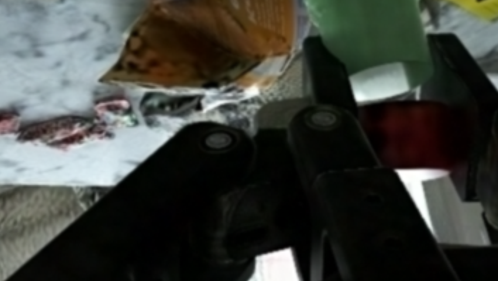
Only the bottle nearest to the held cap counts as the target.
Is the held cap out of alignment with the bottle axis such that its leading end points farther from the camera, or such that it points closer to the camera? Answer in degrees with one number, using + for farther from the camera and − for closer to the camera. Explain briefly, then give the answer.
If it were straight, the held cap would be seen about 73° from end-on
It's seen about 78° from end-on
Its back end leans 78 - 73 = 5° farther from the camera, so its leading end points closer to the camera
Final answer: -5

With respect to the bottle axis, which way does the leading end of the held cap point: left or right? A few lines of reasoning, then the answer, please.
Leading end at (390, 113)
10 mm back along its center line: (396, 160)
If it were straight, that would be at (402, 159)
The difference has a component of 6.2 px left
At about 4.94 px/mm, that's 6.2 / 4.94 = 1.3 mm
Its back end leans asin(1.3 / 10) = 7° that way, so its leading end points right
Final answer: Right

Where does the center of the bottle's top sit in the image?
(384, 82)

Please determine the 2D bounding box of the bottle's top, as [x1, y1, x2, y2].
[334, 61, 434, 100]

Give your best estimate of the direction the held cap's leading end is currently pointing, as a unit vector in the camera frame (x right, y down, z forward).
[-0.05, -0.95, 0.32]

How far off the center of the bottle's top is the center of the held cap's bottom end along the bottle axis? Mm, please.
6.8 mm

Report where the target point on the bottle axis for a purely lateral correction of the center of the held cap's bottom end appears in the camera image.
(391, 112)

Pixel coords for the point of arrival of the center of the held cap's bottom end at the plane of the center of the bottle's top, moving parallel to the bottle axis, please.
(383, 83)

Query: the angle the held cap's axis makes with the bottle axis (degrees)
8°
